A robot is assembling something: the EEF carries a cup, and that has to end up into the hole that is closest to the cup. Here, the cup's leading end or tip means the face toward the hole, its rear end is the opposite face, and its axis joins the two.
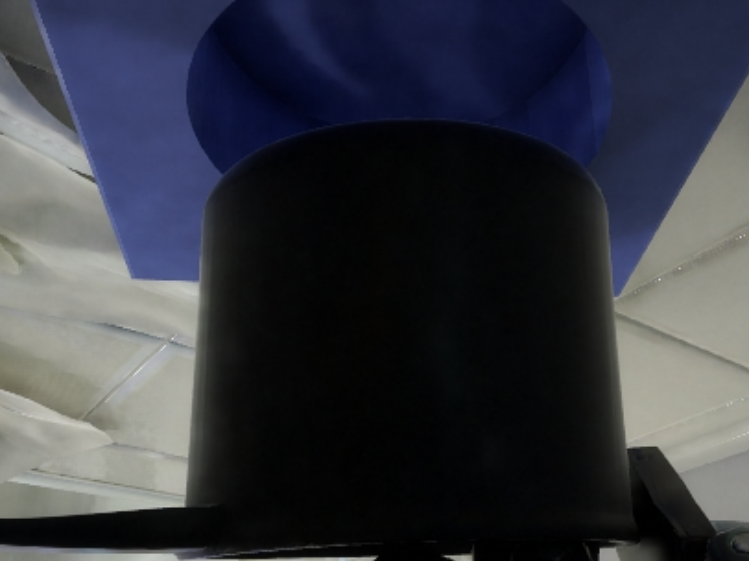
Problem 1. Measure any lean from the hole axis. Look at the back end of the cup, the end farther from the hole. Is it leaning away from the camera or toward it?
Away

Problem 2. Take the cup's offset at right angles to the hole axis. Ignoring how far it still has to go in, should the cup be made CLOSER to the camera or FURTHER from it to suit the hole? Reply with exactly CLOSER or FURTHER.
CLOSER
